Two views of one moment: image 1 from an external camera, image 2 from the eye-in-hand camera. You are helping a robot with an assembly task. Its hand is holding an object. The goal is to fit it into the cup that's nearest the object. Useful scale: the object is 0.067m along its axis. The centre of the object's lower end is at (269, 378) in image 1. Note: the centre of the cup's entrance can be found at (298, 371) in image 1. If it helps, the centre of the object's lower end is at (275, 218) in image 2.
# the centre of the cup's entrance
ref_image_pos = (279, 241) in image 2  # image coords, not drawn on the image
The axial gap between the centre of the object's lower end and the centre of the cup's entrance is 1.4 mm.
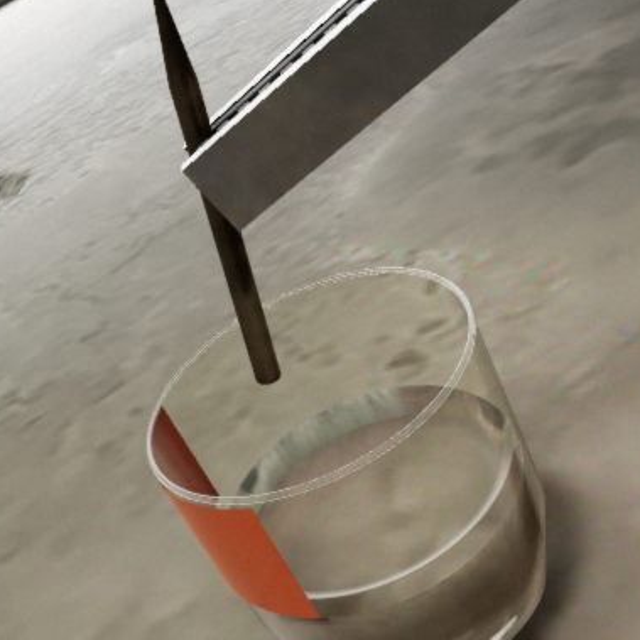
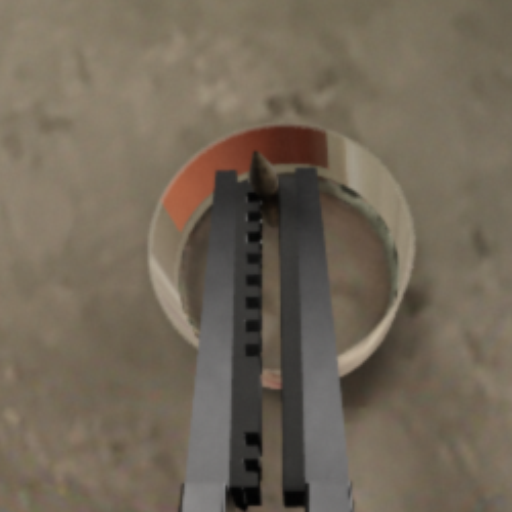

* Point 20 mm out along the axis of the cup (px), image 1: (246, 275)
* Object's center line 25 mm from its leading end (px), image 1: (229, 243)
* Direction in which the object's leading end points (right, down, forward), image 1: [0.29, 0.88, 0.39]
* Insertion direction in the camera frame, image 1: [0.47, 0.79, 0.39]
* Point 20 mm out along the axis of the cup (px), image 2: (271, 211)
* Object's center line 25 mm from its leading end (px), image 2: (270, 200)
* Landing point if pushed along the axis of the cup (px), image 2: (276, 220)
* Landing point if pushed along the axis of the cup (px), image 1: (272, 384)

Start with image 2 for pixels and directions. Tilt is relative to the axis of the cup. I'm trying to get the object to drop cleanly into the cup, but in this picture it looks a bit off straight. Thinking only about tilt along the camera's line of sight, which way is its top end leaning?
Toward the camera

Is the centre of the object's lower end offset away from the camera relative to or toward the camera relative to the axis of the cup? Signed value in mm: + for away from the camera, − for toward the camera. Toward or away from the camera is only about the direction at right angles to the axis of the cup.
4.9
